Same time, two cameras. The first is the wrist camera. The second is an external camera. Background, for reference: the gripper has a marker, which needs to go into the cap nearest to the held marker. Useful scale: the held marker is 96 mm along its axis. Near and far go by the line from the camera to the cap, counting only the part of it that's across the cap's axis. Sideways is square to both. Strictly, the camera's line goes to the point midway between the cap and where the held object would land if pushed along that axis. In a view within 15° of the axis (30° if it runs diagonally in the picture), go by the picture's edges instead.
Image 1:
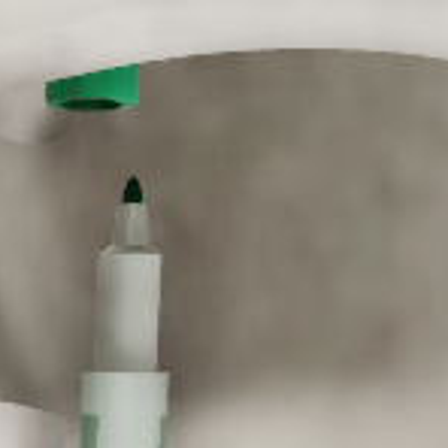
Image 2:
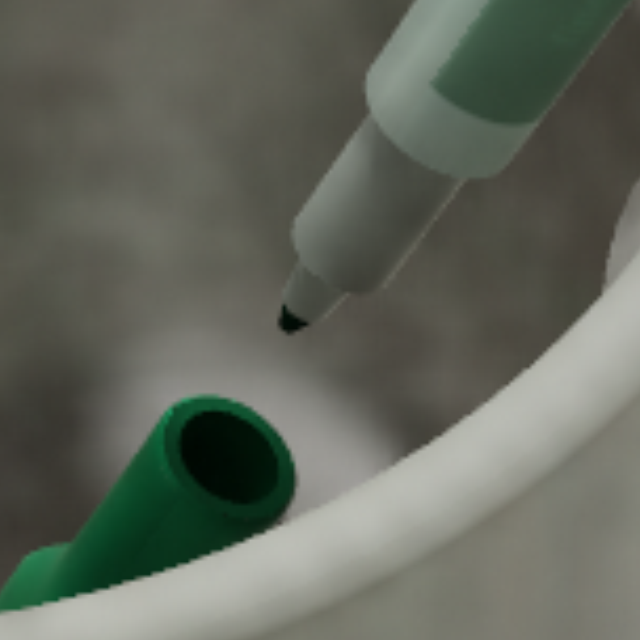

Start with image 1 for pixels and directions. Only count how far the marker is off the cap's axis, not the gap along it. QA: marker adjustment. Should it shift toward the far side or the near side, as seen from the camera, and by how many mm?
Near side, 1.5 mm
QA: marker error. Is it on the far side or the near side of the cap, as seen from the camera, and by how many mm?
Far side, 1.5 mm
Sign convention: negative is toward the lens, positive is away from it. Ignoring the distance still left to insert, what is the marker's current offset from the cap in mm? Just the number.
1.5
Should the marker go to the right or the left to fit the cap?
It should go to the left.
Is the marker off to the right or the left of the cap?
It's off to the right.
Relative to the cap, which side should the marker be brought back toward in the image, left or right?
Left
